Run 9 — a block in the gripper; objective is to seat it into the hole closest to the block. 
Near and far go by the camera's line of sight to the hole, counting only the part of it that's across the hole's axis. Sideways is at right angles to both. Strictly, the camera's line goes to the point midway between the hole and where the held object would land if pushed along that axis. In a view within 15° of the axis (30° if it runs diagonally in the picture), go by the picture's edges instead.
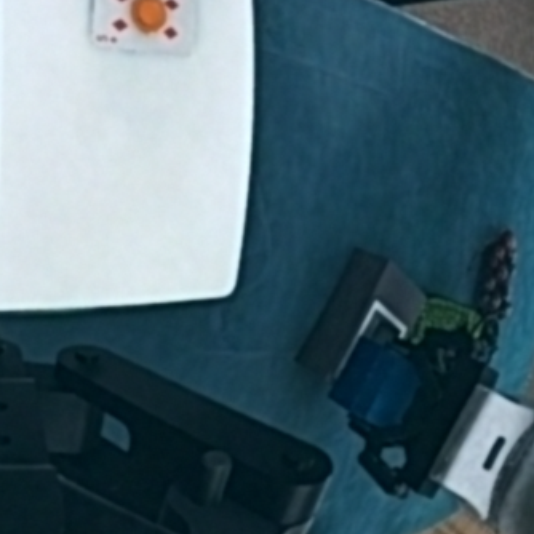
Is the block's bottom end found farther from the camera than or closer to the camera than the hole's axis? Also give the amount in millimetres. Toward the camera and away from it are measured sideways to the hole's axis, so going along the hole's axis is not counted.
Hard to tell from this view: probably between 16.0 mm closer and 2.0 mm closer. I'd look again from closer, or from another side.

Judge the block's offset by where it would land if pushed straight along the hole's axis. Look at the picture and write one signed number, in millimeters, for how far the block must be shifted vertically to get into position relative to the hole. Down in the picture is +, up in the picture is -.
-23.8 mm

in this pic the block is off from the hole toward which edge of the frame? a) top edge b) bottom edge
b

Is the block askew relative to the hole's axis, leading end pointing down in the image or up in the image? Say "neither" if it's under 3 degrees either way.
neither

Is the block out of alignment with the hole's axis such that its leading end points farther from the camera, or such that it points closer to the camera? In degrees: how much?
Farther, 8 degrees

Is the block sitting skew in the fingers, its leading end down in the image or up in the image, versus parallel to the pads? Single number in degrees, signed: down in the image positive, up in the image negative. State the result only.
0

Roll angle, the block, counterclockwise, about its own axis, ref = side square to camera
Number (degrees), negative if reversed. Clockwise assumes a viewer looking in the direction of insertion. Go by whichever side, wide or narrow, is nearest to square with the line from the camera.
0

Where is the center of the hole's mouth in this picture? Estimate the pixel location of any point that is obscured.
(372, 351)

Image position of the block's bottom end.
(361, 375)

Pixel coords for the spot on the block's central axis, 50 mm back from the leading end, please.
(392, 393)

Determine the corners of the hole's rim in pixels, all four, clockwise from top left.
(375, 307), (402, 331), (367, 392), (339, 373)

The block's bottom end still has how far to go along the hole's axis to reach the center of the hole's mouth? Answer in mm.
7.8 mm

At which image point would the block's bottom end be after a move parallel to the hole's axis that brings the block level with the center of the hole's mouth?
(356, 372)

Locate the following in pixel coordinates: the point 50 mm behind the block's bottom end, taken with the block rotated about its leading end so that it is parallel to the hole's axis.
(395, 396)
